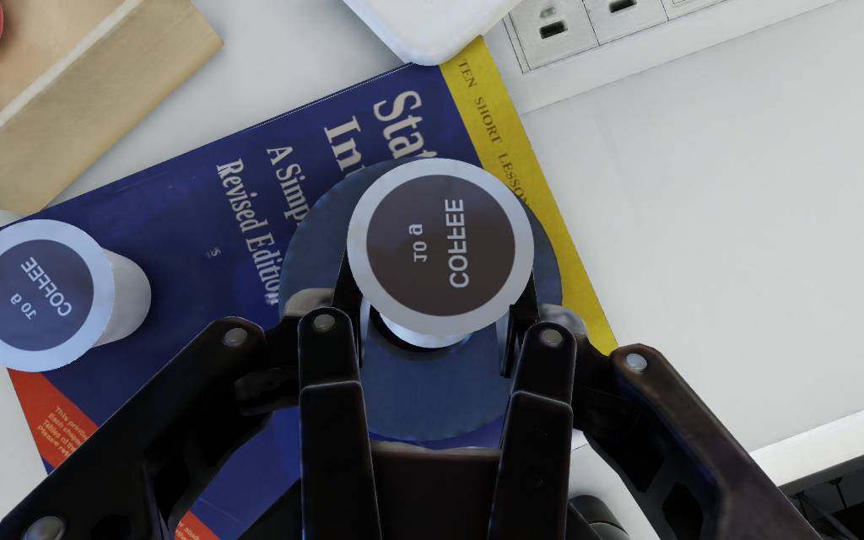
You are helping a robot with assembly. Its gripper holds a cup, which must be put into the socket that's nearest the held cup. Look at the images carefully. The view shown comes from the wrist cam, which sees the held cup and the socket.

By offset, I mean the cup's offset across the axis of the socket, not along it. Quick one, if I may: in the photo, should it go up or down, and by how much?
Down, 1.7 mm

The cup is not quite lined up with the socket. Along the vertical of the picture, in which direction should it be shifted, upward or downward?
Downward

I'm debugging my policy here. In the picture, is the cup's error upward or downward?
Upward

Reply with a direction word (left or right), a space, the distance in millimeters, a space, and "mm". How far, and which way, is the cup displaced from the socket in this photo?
right 3.9 mm

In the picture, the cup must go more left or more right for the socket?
More left

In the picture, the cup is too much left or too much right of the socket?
Too much right

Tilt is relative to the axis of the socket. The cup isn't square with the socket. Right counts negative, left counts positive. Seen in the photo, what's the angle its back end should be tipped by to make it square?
3°

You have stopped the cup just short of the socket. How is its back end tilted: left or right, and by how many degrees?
Right, 3°

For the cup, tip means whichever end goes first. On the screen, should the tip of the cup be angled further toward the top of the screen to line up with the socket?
Yes

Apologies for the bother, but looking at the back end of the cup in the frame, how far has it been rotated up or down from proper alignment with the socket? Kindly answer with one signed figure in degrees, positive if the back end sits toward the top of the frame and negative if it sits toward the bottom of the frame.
+16°
